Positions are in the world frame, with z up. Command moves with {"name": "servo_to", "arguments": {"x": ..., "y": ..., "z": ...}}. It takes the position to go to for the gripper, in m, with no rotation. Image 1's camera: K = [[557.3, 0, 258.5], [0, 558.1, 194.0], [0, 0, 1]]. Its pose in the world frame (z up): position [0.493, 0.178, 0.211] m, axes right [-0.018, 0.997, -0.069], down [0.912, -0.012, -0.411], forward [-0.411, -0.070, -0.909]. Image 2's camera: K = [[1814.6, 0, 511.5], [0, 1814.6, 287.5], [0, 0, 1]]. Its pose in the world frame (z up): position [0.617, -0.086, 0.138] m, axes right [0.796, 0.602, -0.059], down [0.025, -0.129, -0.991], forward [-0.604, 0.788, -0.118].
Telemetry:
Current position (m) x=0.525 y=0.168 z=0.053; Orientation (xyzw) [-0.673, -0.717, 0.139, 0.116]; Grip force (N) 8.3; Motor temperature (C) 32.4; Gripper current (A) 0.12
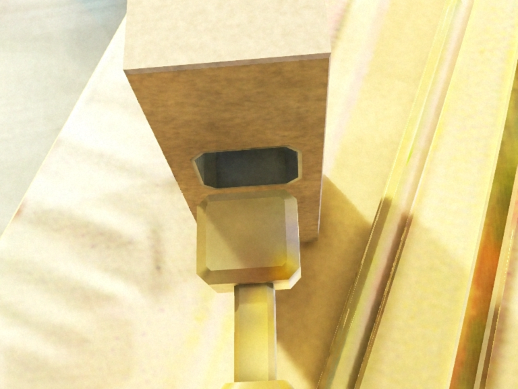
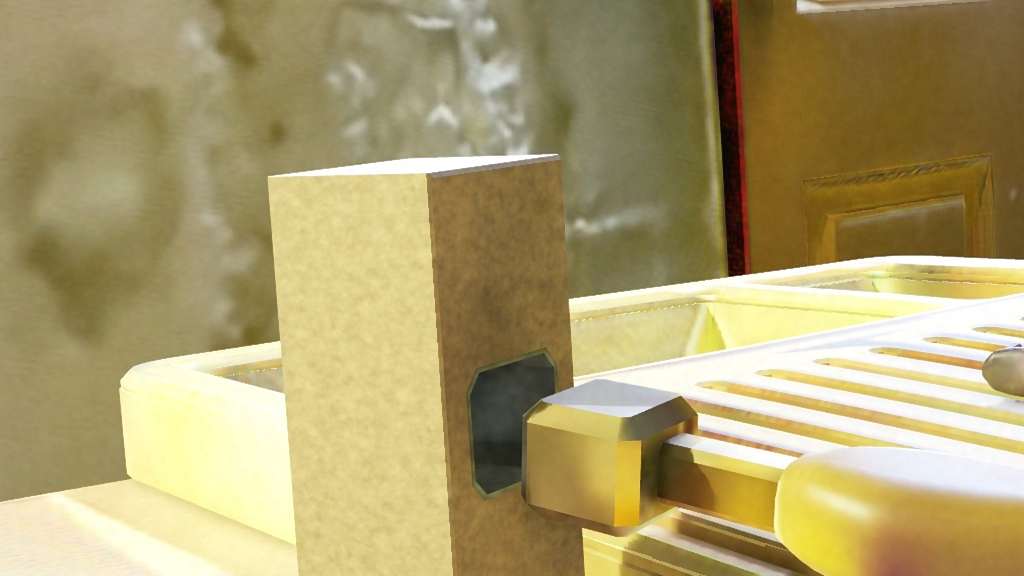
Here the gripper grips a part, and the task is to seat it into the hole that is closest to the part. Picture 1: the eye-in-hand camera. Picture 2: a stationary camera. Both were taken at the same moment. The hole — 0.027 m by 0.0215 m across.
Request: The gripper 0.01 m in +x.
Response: {"name": "servo_to", "arguments": {"x": 0.535, "y": 0.168, "z": 0.053}}
